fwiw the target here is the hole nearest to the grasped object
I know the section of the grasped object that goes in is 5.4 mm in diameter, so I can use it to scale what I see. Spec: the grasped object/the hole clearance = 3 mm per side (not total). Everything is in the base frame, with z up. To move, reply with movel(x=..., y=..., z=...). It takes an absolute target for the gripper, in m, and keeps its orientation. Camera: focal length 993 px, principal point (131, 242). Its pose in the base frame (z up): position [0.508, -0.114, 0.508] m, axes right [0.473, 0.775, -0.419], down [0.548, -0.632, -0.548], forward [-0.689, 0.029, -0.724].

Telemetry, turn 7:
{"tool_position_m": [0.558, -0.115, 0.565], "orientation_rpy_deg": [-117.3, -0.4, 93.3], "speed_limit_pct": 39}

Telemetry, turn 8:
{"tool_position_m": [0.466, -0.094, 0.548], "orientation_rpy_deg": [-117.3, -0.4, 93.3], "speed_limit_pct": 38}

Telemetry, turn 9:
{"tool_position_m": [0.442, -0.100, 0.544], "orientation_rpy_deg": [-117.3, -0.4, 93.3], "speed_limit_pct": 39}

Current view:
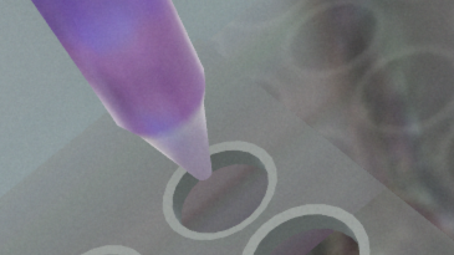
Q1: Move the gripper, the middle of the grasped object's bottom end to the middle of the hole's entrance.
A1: movel(x=0.444, y=-0.100, z=0.543)
